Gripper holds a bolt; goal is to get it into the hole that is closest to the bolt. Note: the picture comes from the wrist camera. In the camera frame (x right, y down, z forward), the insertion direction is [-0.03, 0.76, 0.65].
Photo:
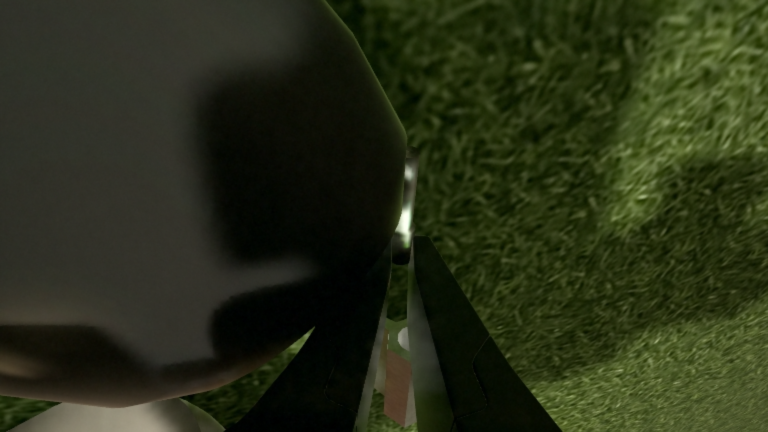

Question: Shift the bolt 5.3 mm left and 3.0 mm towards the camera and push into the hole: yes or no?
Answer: No. That move goes the wrong way. Move the bolt 5.3 mm right and 3.0 mm towards the camera. Then push it straight in.
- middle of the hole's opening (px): (413, 338)
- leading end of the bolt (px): (400, 256)
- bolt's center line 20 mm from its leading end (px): (405, 193)
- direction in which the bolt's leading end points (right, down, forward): [-0.04, 0.75, 0.67]
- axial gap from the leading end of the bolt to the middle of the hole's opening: 29.3 mm
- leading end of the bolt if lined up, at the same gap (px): (421, 267)
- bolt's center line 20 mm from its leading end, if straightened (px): (404, 192)
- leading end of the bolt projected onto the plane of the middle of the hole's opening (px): (395, 327)
